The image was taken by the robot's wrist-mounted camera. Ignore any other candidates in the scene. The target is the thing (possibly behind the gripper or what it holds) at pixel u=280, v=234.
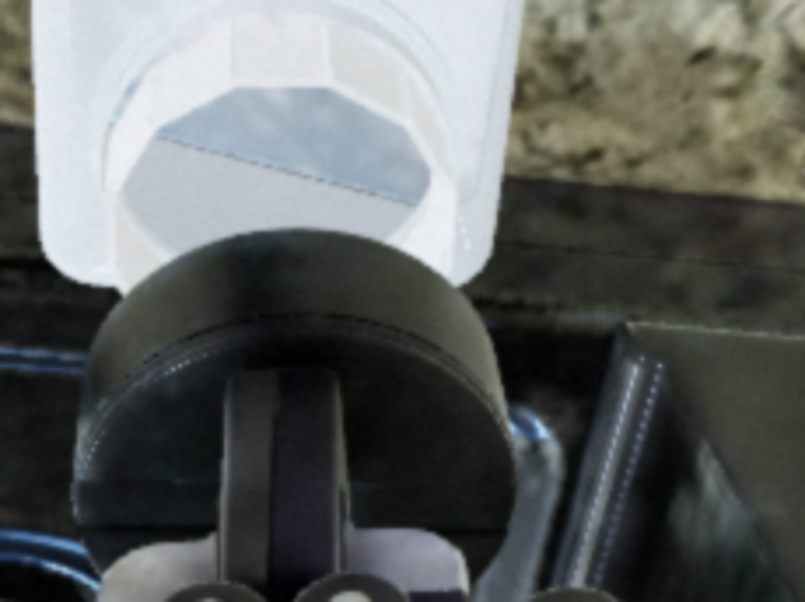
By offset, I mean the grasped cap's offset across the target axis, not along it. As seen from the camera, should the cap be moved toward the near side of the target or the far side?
near
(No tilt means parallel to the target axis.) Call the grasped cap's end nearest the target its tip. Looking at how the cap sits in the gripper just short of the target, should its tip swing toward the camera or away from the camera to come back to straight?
Its tip should swing 4° away from the camera.
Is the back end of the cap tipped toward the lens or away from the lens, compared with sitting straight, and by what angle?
Away from the lens, 4°
